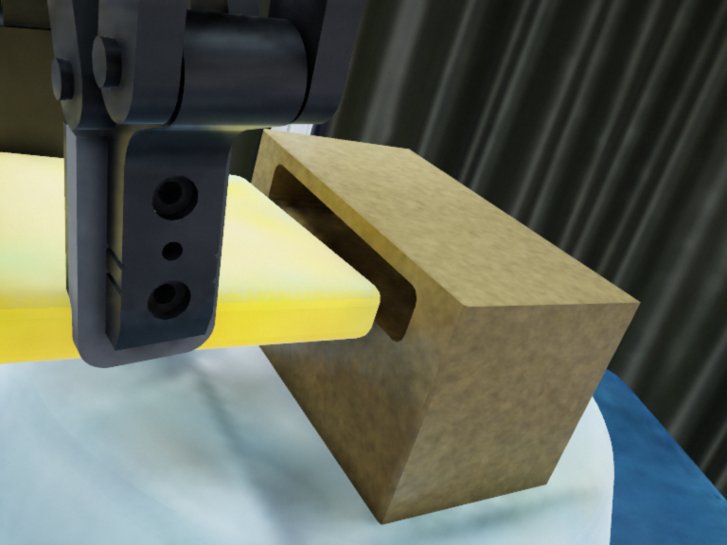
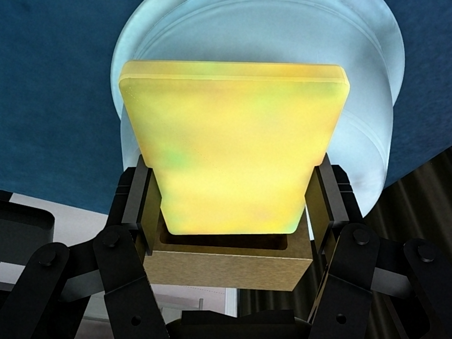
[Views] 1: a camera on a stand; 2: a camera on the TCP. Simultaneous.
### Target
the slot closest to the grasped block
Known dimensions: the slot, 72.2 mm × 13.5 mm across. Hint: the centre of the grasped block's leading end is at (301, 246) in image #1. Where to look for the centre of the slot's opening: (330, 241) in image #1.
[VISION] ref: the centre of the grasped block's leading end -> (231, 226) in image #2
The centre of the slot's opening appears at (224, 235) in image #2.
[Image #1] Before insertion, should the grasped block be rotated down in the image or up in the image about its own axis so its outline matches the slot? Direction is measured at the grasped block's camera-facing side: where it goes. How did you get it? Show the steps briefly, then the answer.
Across its leading end, its midline runs from (296, 267) to (307, 226)
Matched to the slot, that would run from (295, 266) to (307, 226)
So it's rolled about 2° up in the image
Final answer: Down
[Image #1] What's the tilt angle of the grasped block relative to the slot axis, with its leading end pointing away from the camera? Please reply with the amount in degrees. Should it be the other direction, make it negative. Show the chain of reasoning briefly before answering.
If it were straight, the grasped block would be seen about 61° from end-on
It's seen about 57° from end-on
Its back end leans 61 - 57 = 4° toward the camera, so its leading end points away from the camera
Final answer: 4
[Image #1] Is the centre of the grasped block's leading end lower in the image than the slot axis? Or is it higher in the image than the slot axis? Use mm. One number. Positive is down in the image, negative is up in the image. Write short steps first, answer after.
Leading end at (301, 246), slot at (330, 241)
Gap along the axis ≈ 4.9 mm
Pushed straight in, it lands at (318, 247)
Its miss has a component of 6.8 px down in the image
Scale that way ≈ 4.06 px/mm
Offset = 6.8 / 4.06 = 1.7 mm
Final answer: 1.7
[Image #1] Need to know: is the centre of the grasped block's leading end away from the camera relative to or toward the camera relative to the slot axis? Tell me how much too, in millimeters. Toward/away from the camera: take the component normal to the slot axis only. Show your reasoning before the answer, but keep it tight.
Image #1: leading end at (301, 246), slot at (330, 241)
Image #2: leading end at (231, 226), slot at (224, 235)
Let g be the gap along the axis, d the offset away from image #1's camera, and s the offset downward in image #1
s ≈ 1.7 mm
In image #1 it looks 6.9 mm out along the axis: 0.85 g + 0.52 d = 6.9
In image #2 it looks 3.6 mm across the axis (right is positive): 0.86 d - 0.5 s = 3.6
Solving: g = 5.0 mm, d = 5.2 mm
Final answer: Away, 5.2 mm
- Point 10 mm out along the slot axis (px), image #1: (293, 239)
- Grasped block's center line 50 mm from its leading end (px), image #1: (92, 239)
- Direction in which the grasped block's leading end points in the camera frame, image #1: [0.79, 0.01, 0.62]
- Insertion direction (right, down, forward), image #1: [0.82, 0.01, 0.57]
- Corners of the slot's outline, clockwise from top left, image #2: (162, 221), (286, 228), (288, 250), (158, 243)
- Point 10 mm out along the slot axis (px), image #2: (225, 227)
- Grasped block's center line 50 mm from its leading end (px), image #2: (233, 174)
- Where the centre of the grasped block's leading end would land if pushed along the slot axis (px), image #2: (231, 230)
